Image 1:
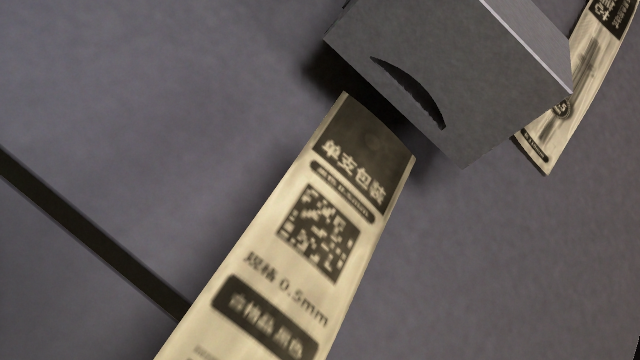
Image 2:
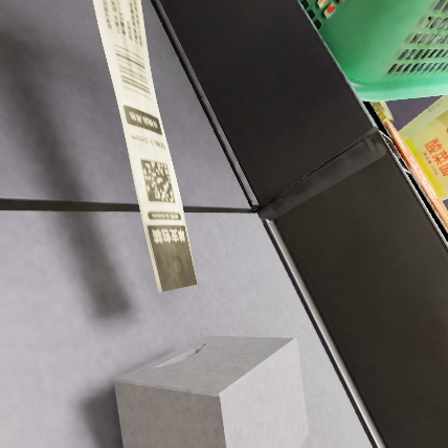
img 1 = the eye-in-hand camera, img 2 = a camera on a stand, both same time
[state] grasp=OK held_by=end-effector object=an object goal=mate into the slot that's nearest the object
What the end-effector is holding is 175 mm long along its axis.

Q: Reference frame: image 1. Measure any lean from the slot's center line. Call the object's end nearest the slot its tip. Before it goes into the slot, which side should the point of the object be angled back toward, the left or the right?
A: It should be angled back toward the left.
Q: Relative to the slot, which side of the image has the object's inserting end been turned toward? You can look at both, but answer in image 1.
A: Right
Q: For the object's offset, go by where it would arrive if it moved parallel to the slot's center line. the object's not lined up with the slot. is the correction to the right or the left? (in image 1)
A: to the right
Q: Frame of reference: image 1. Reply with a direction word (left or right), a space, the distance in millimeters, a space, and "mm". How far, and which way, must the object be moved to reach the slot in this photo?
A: right 4.2 mm
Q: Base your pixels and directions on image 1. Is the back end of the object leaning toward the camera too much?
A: No
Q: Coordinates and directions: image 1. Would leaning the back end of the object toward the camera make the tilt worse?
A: No
